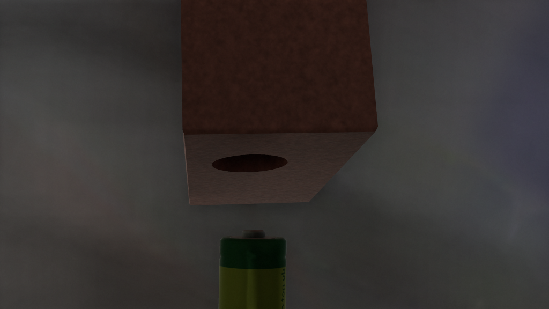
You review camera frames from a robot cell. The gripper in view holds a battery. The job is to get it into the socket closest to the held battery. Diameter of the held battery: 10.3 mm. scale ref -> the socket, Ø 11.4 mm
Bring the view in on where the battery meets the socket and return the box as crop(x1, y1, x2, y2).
crop(130, 79, 360, 309)
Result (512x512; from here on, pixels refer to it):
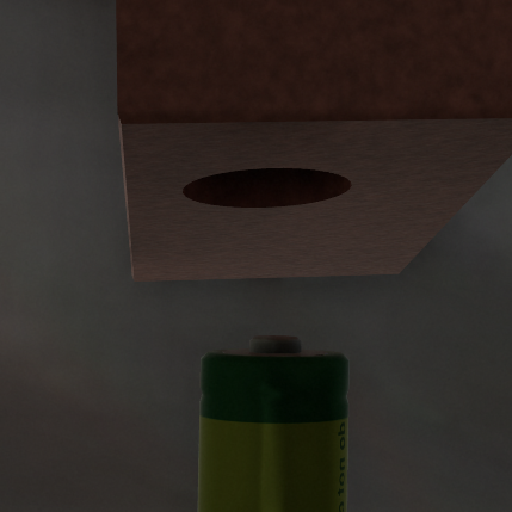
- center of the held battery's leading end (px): (275, 336)
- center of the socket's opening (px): (267, 189)
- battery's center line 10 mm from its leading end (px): (272, 482)
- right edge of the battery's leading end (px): (349, 337)
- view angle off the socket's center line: 77°
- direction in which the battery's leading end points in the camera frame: [0.02, -1.00, 0.06]
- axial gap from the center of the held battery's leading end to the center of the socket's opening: 9.4 mm
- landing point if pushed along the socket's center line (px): (270, 204)
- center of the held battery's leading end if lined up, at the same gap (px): (272, 327)
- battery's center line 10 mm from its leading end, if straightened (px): (281, 484)
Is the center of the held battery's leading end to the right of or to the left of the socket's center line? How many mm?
right, 0.2 mm
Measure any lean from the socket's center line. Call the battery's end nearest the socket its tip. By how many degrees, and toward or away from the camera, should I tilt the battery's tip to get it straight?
11 degrees, away from the camera.
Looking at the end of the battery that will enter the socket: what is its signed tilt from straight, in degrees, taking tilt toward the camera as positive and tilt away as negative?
11°
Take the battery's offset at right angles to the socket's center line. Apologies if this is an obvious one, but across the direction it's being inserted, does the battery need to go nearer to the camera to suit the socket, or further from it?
nearer
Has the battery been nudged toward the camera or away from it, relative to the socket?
Away from it
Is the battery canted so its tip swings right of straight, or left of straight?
Right
